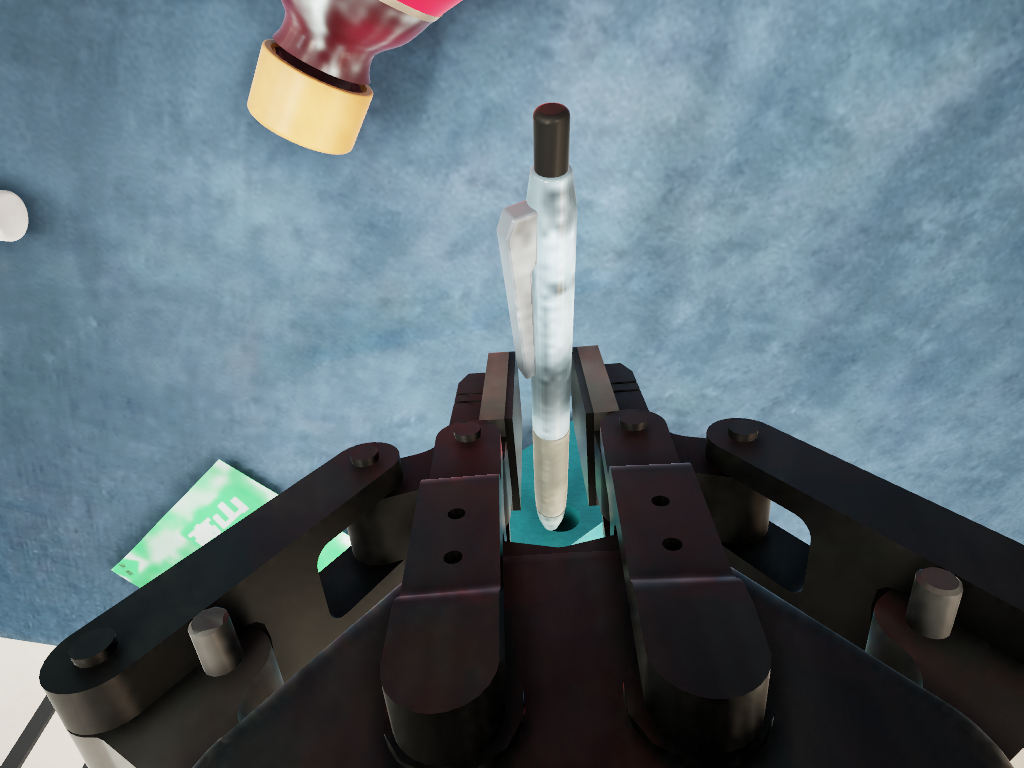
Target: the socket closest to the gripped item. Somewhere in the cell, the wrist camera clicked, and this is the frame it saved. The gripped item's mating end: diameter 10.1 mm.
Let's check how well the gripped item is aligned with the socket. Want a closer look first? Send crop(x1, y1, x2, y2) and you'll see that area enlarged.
crop(420, 410, 630, 620)
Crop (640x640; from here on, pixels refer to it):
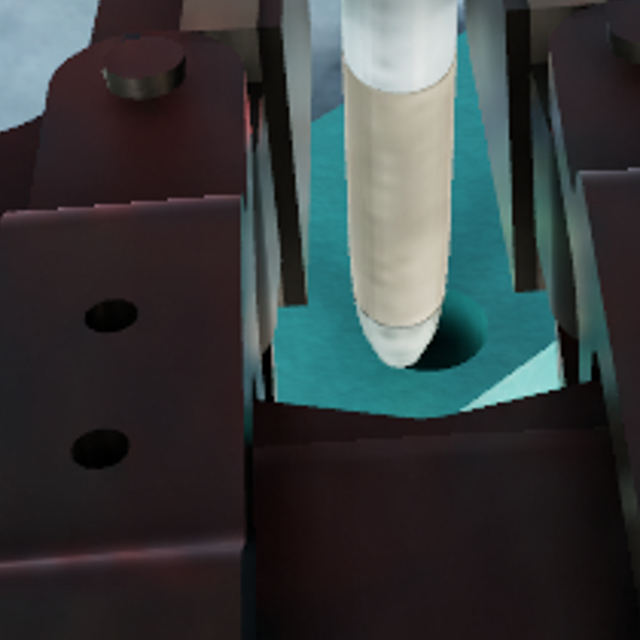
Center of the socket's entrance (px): x=428, y=327
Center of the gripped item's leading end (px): x=398, y=349
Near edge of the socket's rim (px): x=431, y=371
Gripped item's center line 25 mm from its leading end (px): x=399, y=228
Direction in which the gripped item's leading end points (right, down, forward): [0.04, 0.65, 0.76]
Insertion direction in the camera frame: [0.08, 0.84, 0.54]
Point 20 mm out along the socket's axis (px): x=421, y=192
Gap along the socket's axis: 1.8 mm
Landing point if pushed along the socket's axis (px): x=399, y=362
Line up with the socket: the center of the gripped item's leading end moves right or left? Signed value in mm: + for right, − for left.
3.5
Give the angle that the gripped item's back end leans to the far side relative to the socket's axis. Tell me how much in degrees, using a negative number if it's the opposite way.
-16.5
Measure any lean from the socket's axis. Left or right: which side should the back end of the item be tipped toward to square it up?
Left
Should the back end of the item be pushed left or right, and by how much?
Left, 2.0°
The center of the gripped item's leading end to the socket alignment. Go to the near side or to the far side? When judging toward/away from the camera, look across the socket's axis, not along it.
Far side
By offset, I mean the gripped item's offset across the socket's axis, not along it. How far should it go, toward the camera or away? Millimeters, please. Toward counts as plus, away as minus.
-5.1 mm
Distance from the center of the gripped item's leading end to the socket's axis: 6.2 mm
